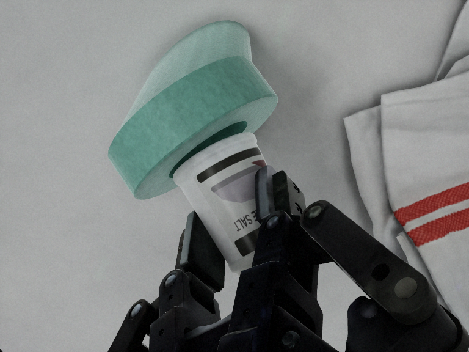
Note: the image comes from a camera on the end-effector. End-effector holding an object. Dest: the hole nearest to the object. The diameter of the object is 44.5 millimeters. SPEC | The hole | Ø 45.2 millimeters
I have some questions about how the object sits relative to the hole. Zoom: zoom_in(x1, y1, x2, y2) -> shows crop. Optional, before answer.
zoom_in(120, 80, 330, 290)
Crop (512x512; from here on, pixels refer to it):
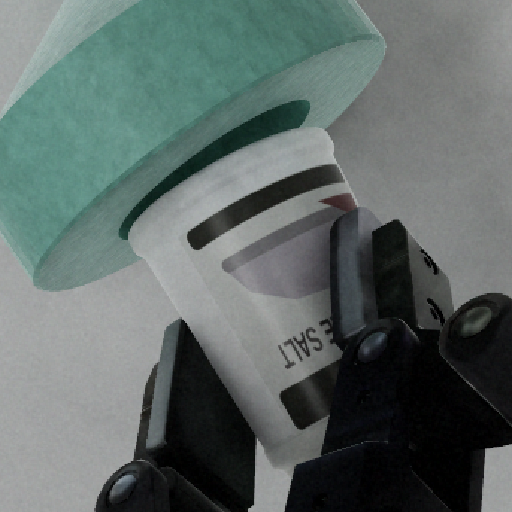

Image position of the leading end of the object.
(226, 183)

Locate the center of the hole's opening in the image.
(216, 171)

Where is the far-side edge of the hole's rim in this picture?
(228, 188)

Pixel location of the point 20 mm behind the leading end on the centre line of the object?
(275, 272)

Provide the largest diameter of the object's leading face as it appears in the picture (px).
225

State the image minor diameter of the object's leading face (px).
47

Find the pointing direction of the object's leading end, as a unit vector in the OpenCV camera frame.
[-0.48, -0.87, 0.14]

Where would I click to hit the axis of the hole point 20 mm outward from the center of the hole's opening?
(276, 255)

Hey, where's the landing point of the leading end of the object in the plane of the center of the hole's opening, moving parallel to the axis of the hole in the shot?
(219, 173)

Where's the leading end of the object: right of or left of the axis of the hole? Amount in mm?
0.3 mm right

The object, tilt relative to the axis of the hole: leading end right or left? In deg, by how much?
6 degrees right
